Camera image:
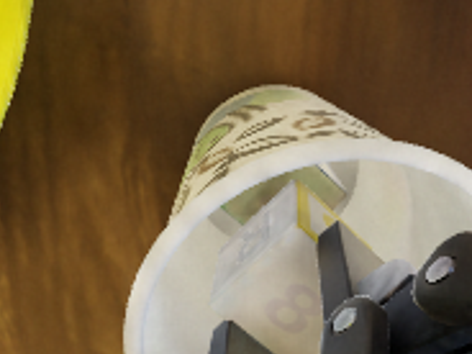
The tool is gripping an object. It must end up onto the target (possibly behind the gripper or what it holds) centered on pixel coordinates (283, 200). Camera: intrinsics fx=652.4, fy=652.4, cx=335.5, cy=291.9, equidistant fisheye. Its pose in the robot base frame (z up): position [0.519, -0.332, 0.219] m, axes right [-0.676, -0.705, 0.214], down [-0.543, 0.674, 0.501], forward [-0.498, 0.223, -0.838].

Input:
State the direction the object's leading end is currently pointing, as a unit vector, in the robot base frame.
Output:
[-0.10, -0.12, -0.99]
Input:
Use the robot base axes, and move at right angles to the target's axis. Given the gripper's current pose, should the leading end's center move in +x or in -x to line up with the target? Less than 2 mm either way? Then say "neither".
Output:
neither
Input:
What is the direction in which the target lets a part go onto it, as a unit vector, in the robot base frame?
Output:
[0.00, 0.00, -1.00]
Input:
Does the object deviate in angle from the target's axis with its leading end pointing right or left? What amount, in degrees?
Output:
right, 9°
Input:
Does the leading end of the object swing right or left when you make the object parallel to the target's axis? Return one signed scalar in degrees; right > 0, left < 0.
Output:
-9
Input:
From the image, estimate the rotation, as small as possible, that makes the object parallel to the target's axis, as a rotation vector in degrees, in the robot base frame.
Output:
[7, -6, 0]
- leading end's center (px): [295, 248]
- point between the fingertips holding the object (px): [304, 300]
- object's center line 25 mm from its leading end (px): [296, 298]
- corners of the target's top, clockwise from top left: [283, 134], [350, 196], [284, 261], [215, 205]
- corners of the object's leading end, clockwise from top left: [217, 249], [296, 175], [373, 248], [295, 313]
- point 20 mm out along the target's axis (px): [294, 227]
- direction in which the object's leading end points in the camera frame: [-0.06, -0.52, 0.85]
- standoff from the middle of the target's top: 32.9 mm
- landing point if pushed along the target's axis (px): [278, 201]
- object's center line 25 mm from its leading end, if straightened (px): [313, 296]
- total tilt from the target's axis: 9°
